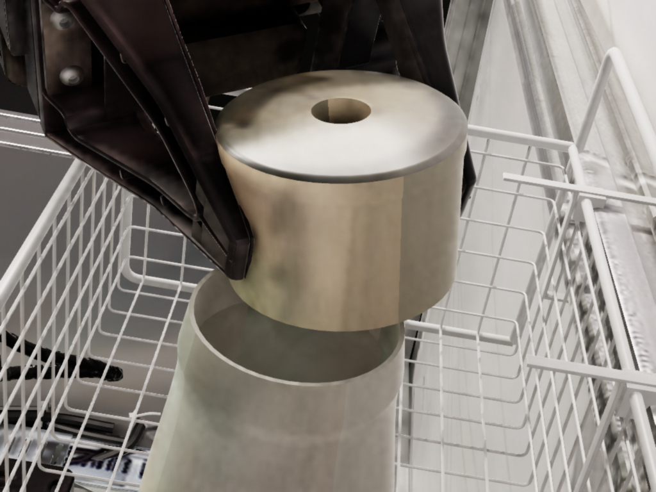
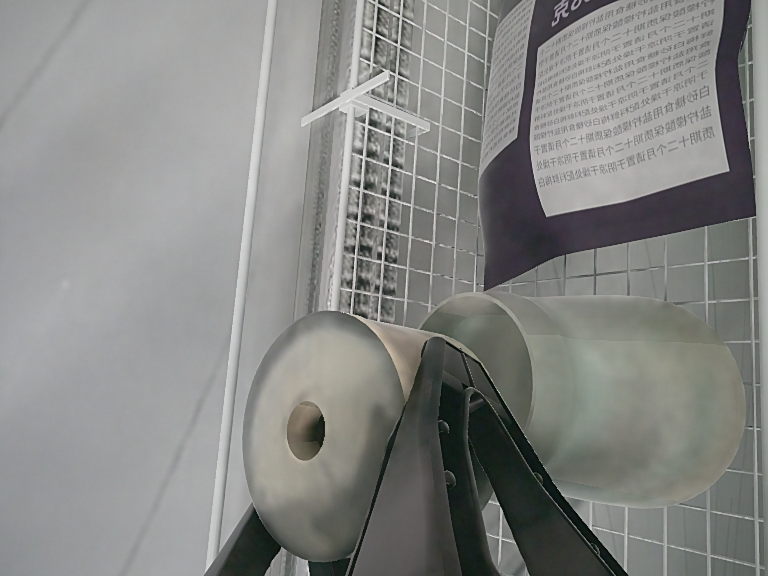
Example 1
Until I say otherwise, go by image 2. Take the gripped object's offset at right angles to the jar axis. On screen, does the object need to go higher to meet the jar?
Yes

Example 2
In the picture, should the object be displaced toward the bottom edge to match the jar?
No

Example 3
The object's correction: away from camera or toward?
Toward the camera.

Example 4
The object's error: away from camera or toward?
Away from the camera.

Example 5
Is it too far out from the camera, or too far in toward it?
Too far out from the camera, 7.7 mm.

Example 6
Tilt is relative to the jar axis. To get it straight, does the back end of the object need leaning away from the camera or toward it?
Away from the camera

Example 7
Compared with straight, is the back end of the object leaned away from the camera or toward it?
Toward the camera
